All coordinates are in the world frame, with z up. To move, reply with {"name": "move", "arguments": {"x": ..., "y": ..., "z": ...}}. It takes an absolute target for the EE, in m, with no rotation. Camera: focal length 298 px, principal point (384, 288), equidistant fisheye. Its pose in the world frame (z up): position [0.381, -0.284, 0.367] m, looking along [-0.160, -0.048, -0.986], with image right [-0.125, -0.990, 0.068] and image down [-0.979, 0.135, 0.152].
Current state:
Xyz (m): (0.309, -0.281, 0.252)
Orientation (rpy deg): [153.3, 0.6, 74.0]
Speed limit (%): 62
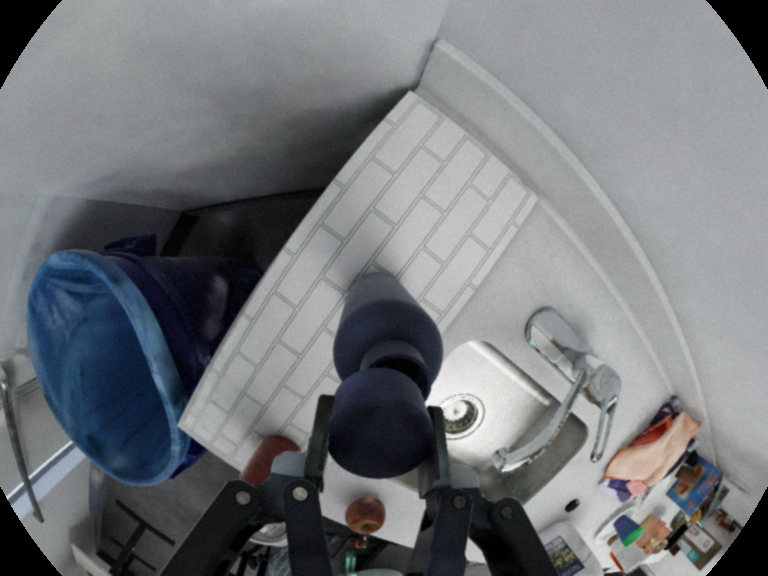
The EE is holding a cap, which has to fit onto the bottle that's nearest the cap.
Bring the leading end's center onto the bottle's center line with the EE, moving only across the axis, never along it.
{"name": "move", "arguments": {"x": 0.311, "y": -0.291, "z": 0.252}}

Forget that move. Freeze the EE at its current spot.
{"name": "move", "arguments": {"x": 0.309, "y": -0.281, "z": 0.252}}
